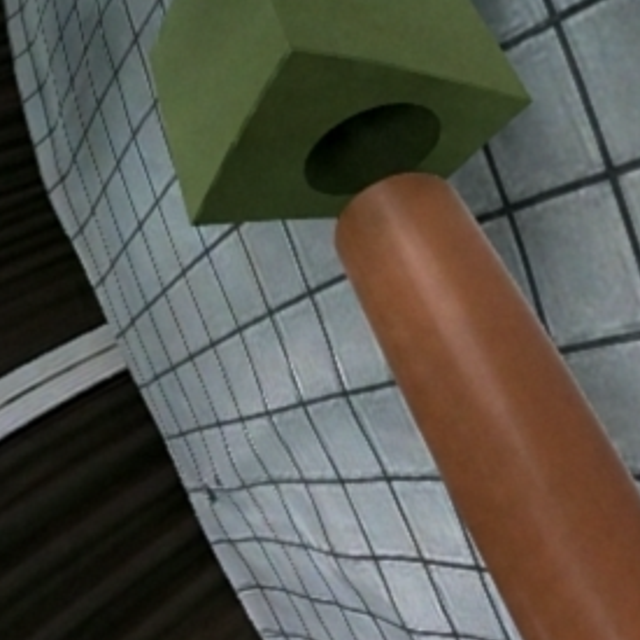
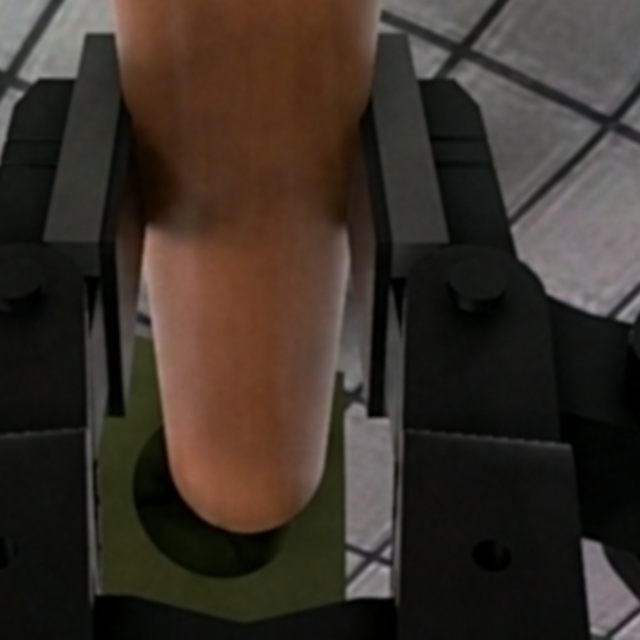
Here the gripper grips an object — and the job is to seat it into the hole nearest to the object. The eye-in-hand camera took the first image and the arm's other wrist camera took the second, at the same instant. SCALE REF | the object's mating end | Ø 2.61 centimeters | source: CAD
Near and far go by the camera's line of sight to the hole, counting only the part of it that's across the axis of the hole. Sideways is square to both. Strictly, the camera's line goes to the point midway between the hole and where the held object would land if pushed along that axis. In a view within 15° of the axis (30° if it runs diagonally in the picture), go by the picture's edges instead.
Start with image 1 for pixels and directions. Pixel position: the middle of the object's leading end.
(395, 221)
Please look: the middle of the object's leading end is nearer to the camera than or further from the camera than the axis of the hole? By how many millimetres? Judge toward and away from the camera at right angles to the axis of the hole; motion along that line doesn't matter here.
0 mm
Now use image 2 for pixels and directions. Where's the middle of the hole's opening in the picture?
(215, 492)
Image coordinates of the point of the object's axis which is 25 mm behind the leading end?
(247, 400)
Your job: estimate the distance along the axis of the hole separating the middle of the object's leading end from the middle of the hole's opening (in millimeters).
18
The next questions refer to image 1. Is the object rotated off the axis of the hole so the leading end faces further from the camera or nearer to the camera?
Further
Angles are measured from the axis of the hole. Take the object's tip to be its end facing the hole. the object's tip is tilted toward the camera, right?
no
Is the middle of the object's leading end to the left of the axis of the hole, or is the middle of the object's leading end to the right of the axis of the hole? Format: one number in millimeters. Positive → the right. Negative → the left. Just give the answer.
-2
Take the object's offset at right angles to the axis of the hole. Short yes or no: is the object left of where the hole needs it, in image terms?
Yes
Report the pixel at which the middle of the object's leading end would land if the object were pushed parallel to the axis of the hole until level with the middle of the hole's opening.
(366, 155)
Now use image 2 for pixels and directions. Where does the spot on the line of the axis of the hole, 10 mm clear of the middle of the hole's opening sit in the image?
(228, 466)
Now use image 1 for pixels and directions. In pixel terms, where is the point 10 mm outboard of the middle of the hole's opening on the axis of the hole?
(389, 188)
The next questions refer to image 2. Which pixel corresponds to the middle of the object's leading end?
(246, 452)
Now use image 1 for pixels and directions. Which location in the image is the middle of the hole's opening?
(373, 152)
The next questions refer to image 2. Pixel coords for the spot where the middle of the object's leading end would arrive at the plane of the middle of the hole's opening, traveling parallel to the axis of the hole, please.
(222, 498)
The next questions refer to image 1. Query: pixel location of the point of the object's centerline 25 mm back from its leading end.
(445, 313)
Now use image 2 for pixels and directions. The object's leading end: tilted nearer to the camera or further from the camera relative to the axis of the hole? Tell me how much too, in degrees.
14° further
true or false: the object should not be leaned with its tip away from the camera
true
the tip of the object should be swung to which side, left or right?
left
